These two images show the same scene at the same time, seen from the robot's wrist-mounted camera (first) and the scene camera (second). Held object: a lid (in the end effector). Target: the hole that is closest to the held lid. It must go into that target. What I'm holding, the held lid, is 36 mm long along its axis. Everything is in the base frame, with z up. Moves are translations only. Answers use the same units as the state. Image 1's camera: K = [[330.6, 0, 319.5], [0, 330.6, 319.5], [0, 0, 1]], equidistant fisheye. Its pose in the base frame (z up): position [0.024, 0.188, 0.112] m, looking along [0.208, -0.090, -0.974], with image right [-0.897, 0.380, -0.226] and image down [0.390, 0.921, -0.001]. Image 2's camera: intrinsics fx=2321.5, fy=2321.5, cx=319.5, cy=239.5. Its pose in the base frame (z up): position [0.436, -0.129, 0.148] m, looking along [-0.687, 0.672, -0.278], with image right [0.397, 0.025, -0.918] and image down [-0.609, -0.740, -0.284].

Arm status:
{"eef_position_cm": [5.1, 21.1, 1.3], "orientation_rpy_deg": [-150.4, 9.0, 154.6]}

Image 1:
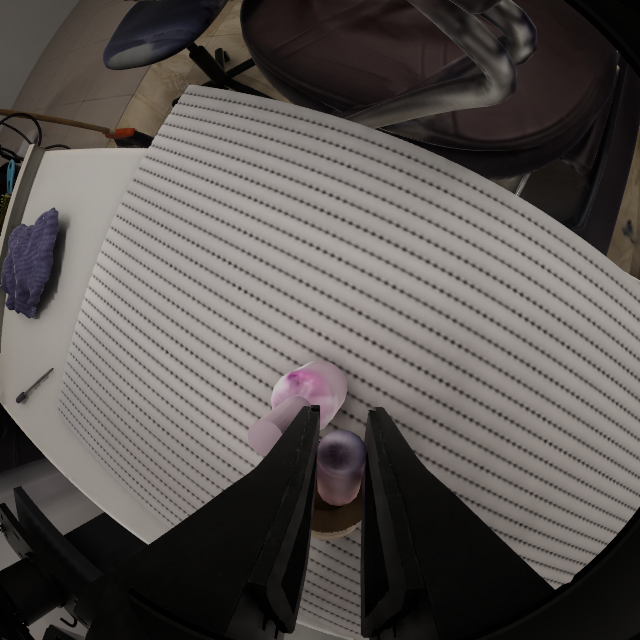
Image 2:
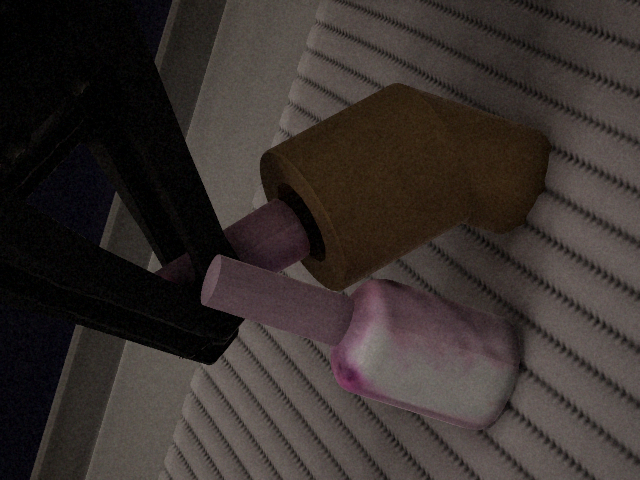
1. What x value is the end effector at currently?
5.1 cm
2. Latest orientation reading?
[-150.4, 9.0, 154.6]
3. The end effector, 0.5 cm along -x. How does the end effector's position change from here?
[-0.5, 0.0, 0.0]
